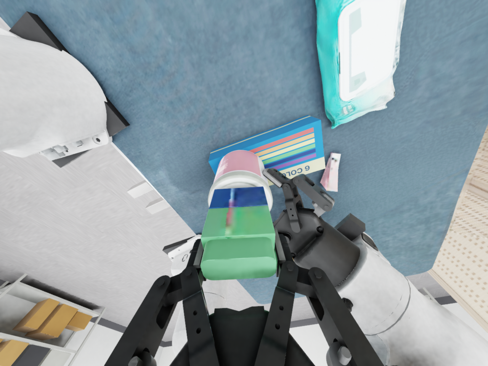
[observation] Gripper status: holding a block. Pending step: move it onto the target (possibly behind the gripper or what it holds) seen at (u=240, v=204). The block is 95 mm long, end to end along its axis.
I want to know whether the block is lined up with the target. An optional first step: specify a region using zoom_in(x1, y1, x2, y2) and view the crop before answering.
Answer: zoom_in(140, 130, 360, 350)
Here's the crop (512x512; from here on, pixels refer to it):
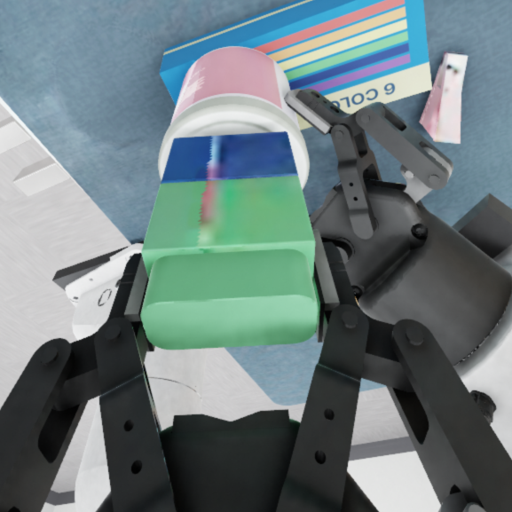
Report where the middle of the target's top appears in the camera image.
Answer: (233, 173)
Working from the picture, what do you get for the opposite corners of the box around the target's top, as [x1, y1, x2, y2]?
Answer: [159, 109, 308, 225]
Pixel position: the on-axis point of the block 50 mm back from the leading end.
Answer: (234, 248)
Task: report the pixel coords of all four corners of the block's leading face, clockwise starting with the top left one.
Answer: (173, 137), (287, 130), (287, 216), (188, 221)
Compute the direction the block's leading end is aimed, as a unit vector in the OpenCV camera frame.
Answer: [-0.02, -0.49, 0.87]
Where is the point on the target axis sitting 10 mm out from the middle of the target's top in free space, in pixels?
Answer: (233, 184)
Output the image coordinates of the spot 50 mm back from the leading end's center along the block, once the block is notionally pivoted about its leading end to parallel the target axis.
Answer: (231, 253)
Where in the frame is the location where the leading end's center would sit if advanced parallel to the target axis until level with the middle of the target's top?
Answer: (234, 162)
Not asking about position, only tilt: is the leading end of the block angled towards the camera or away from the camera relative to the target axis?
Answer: away
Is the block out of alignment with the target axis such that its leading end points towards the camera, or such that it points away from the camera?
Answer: away
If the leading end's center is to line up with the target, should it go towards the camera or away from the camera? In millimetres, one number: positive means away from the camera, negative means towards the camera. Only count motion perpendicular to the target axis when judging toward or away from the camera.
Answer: 9.1
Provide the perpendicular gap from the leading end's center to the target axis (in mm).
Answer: 9.1 mm
